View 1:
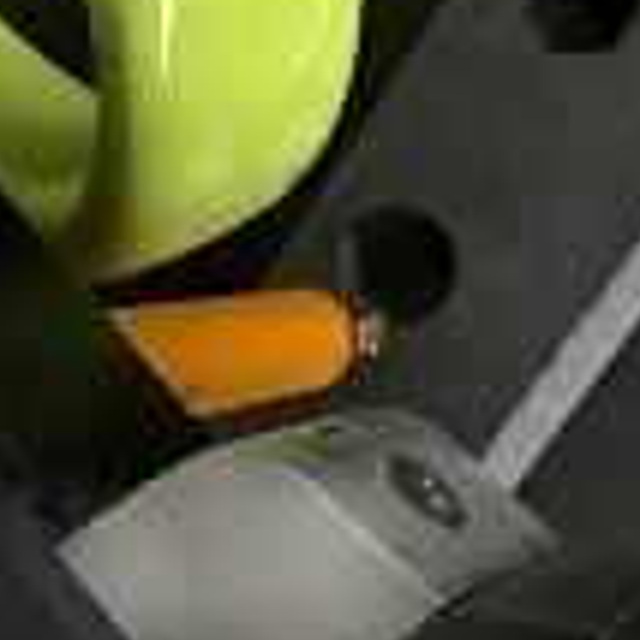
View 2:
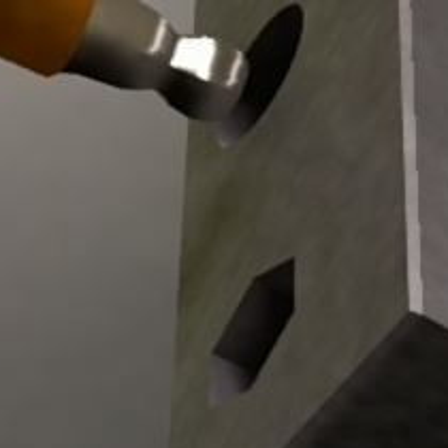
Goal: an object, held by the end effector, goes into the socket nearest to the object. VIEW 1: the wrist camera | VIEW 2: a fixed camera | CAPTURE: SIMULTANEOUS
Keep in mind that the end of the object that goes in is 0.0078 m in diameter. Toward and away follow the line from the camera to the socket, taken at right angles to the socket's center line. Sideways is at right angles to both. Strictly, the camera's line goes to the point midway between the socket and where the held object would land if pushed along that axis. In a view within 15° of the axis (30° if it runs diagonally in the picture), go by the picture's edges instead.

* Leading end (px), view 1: (364, 327)
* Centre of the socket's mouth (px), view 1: (397, 266)
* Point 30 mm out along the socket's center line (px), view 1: (252, 318)
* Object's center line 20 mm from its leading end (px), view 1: (250, 348)
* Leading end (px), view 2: (235, 91)
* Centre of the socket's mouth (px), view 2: (259, 75)
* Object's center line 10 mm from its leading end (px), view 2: (91, 29)
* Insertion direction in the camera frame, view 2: [0.88, 0.39, 0.28]
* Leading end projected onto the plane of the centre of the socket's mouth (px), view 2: (267, 108)
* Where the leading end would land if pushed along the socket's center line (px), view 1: (374, 322)
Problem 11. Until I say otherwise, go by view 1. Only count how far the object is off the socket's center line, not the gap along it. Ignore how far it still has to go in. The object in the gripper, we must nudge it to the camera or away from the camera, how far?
To the camera, 3.7 mm.
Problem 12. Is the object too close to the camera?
No.
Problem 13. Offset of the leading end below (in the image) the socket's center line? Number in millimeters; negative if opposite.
+3.7
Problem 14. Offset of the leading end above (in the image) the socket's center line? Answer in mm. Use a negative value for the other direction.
-3.7
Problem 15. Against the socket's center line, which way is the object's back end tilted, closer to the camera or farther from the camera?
Farther
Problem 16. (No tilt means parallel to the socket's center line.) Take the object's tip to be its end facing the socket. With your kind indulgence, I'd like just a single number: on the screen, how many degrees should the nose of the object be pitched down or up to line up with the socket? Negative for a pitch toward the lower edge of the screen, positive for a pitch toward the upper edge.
+5.3°
